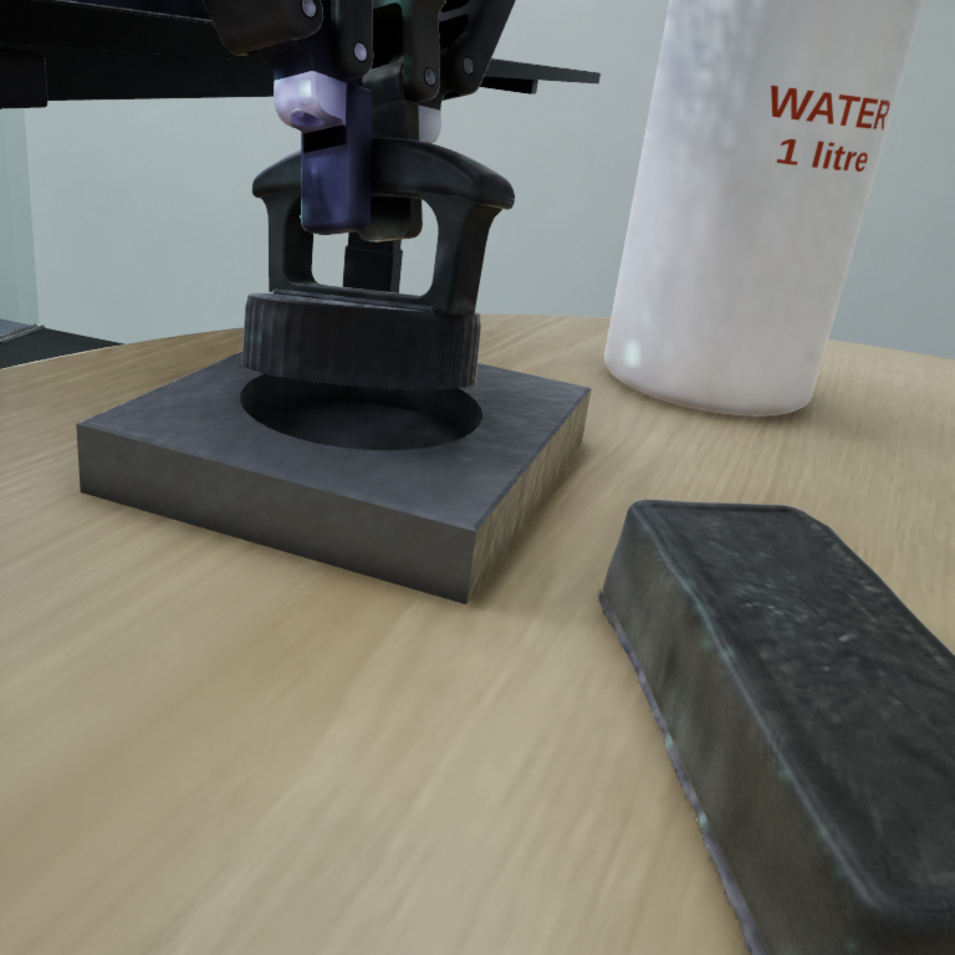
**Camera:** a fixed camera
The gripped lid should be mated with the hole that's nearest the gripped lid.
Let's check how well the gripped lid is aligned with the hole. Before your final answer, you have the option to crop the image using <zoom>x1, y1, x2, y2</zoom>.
<zoom>90, 0, 610, 520</zoom>
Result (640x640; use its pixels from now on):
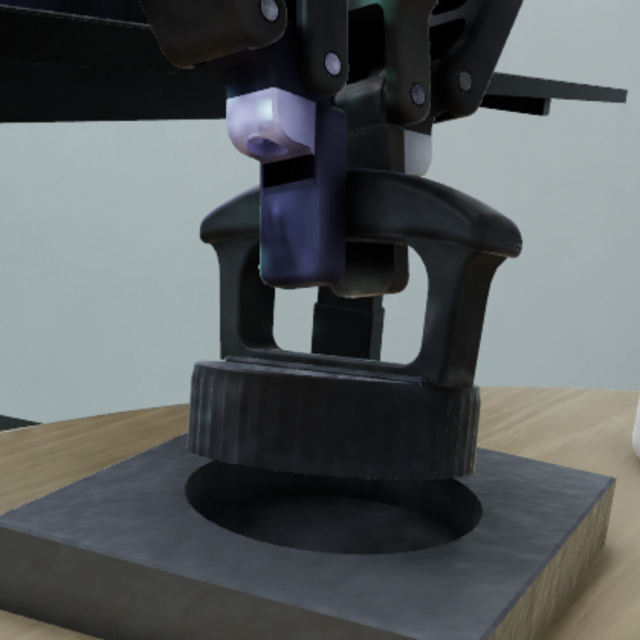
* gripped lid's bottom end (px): (333, 460)
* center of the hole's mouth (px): (336, 495)
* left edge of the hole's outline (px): (185, 482)
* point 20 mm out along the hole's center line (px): (342, 416)
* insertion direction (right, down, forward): [-0.12, 0.90, 0.41]
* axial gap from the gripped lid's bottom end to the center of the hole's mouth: 9.1 mm
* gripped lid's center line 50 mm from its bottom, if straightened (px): (348, 249)
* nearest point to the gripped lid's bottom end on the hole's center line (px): (339, 459)
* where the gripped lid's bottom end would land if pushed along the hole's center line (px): (330, 495)
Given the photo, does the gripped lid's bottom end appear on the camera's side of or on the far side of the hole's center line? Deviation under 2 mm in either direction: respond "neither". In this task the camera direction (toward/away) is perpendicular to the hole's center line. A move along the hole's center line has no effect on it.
neither
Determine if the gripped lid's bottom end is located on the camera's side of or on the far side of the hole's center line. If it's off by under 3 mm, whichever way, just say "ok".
ok
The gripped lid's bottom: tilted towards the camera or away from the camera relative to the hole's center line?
towards
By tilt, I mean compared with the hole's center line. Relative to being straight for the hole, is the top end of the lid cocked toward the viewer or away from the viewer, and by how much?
Away from the viewer, 13°
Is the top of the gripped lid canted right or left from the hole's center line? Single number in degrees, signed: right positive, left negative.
-1
